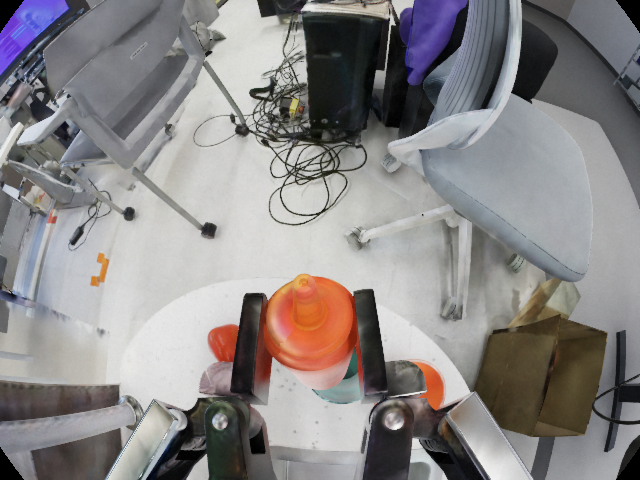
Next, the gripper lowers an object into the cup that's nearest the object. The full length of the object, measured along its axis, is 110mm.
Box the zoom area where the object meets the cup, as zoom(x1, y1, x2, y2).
zoom(190, 220, 450, 480)
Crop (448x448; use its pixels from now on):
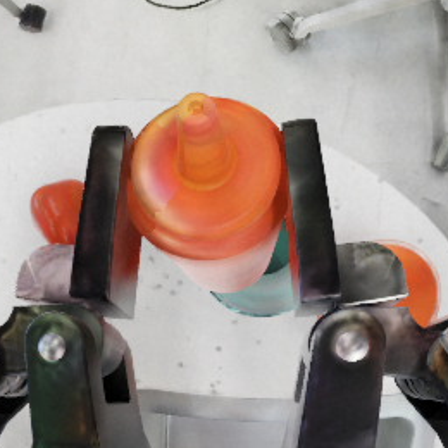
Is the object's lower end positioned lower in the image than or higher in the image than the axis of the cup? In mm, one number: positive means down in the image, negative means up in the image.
-5.0
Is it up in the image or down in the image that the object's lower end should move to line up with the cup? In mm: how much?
down, 5.0 mm
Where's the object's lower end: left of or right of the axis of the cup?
left
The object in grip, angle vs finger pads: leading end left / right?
left
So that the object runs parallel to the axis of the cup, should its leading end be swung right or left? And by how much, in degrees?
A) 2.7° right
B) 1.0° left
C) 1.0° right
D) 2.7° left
A
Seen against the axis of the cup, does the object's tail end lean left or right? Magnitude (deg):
right, 2.7°
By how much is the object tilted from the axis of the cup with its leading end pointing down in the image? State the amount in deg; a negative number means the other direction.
12.2
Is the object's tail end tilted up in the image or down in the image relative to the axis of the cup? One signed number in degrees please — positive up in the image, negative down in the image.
12.2
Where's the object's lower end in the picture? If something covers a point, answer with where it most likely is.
(225, 248)
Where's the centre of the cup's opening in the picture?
(263, 259)
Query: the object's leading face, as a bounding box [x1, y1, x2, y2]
[179, 205, 270, 292]
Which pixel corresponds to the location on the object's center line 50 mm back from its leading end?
(221, 229)
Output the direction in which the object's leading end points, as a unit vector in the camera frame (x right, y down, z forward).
[0.02, 0.55, 0.84]
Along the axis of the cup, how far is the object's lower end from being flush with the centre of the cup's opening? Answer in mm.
Hard to tell from nearly end-on: about 0 to 12 mm. A look from the side would settle it.
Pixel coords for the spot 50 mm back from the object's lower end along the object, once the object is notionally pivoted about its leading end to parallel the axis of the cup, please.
(212, 268)
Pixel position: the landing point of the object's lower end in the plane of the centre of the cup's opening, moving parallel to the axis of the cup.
(226, 246)
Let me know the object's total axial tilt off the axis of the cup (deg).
12.5°
